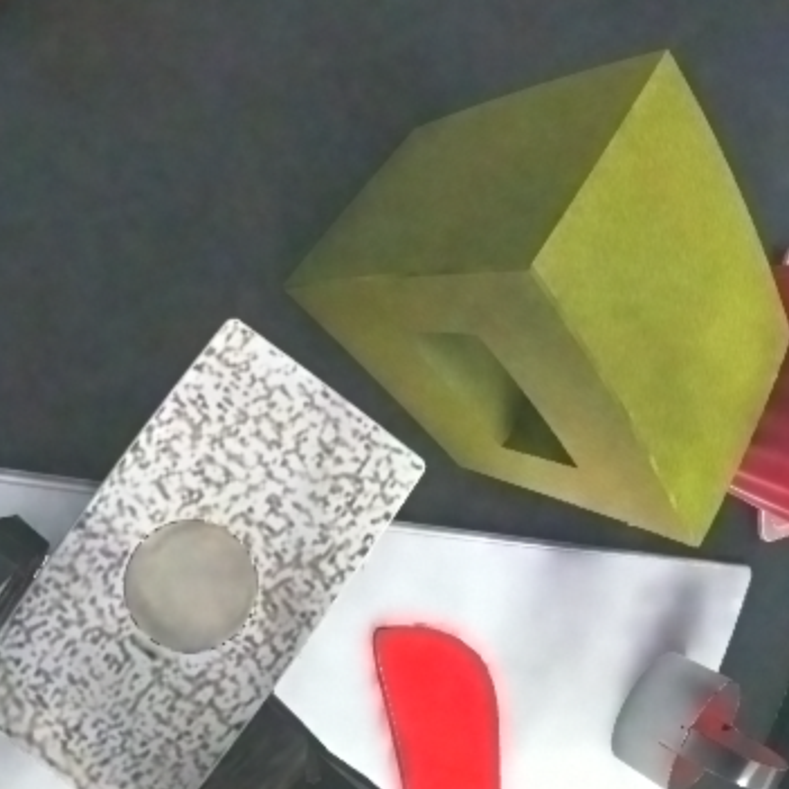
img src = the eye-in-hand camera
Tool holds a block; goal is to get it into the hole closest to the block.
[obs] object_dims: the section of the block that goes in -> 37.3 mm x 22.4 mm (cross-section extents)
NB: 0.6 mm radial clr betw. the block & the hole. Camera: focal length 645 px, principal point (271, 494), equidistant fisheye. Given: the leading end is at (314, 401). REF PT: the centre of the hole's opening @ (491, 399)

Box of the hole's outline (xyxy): [397, 330, 580, 469]
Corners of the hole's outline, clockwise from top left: (397, 330), (478, 334), (580, 469), (500, 447)
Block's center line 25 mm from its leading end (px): (225, 529)
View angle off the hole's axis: 69°
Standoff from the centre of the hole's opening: 2.46 cm
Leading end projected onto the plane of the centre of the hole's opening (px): (398, 289)
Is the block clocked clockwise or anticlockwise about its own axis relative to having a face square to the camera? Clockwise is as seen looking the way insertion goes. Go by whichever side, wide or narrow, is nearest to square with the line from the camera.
Clockwise
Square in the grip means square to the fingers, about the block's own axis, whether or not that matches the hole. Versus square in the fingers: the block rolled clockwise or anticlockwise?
Anticlockwise
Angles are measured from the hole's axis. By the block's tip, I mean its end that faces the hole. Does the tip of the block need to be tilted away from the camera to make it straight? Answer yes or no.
no
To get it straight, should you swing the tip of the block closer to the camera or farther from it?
closer
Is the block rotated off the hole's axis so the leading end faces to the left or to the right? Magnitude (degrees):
2° left
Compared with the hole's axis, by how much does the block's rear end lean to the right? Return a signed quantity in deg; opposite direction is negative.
2
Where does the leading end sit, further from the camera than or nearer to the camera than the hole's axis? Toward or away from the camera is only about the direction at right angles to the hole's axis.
Nearer
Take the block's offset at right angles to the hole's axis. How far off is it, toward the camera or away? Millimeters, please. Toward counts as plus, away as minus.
+16.9 mm
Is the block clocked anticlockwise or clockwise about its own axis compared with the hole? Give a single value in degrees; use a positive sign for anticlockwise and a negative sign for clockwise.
19
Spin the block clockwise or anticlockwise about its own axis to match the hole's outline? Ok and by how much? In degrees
19° clockwise
